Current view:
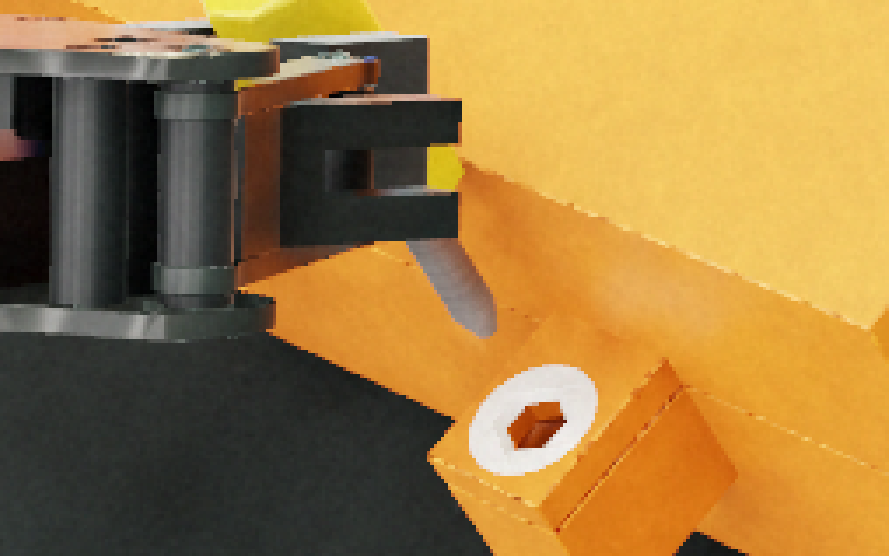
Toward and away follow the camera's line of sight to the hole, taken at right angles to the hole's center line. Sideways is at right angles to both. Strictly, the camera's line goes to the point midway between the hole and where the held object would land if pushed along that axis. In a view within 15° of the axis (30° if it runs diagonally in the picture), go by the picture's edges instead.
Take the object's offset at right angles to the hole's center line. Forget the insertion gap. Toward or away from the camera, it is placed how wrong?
Too far away from the camera

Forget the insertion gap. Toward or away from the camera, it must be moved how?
Toward the camera

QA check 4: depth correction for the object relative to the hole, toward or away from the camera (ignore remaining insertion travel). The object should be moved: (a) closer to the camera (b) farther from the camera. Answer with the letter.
a
